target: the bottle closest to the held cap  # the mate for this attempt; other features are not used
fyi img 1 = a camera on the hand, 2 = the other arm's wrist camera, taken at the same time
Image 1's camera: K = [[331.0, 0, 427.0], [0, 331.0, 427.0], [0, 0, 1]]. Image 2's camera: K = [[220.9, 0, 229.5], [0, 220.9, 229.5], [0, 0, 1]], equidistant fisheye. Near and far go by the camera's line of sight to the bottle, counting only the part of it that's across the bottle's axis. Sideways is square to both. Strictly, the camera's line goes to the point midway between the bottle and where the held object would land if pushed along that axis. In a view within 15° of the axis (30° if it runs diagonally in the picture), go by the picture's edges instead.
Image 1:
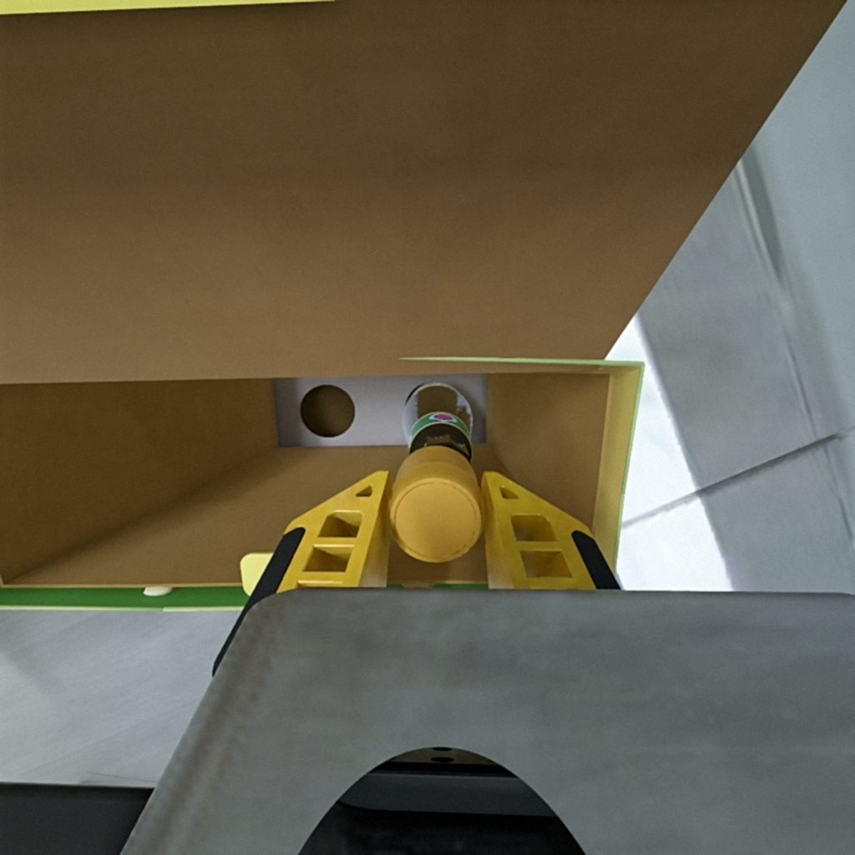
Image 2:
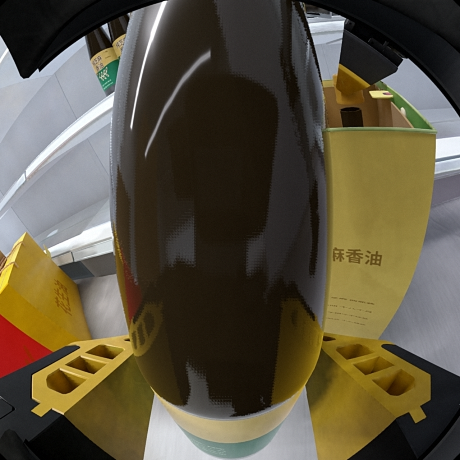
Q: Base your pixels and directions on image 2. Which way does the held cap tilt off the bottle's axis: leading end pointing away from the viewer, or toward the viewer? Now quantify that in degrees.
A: 1 deg away

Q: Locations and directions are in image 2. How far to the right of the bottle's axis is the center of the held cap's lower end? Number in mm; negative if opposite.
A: +2.2

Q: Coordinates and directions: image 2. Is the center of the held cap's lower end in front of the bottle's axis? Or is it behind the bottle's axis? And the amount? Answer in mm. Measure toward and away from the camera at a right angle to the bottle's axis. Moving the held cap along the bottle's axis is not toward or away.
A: 3.0 mm in front

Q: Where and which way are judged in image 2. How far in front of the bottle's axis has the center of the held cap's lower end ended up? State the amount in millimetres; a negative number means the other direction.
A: +3.0
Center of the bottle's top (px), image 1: [442, 471]
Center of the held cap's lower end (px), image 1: [436, 483]
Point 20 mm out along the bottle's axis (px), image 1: [443, 486]
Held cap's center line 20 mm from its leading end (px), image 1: [435, 503]
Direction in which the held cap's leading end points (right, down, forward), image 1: [0.03, -0.19, 0.98]
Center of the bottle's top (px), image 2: [350, 109]
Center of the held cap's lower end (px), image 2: [350, 101]
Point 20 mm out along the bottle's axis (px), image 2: [347, 93]
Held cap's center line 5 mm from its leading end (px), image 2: [349, 97]
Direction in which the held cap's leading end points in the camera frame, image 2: [0.34, 0.72, 0.60]
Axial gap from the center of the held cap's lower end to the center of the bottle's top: 10.3 mm
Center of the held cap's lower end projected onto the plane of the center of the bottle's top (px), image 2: [352, 109]
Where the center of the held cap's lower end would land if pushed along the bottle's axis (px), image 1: [435, 476]

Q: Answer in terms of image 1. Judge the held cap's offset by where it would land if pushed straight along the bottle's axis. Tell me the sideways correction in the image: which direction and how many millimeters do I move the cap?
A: Right, 3.1 mm

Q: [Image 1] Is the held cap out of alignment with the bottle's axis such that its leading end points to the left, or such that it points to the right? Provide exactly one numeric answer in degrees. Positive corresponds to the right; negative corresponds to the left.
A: +1
